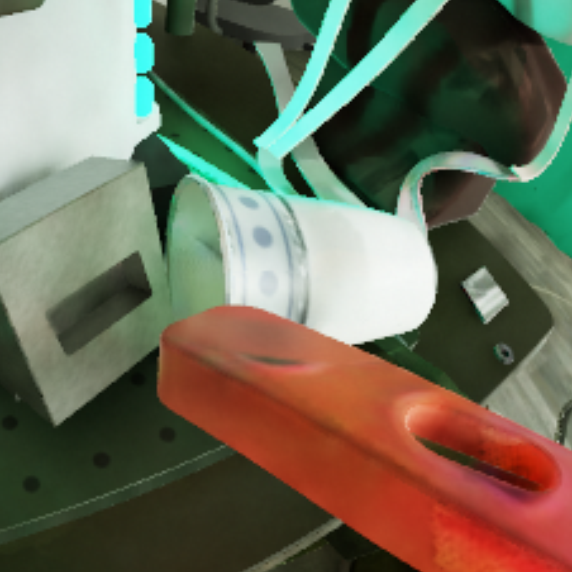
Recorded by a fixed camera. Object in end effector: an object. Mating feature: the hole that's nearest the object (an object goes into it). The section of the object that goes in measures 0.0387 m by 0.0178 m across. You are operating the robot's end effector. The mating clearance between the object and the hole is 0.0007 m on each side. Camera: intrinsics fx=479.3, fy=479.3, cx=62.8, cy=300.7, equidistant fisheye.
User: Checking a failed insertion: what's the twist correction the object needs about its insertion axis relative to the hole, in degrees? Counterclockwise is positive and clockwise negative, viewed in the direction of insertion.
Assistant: 19°
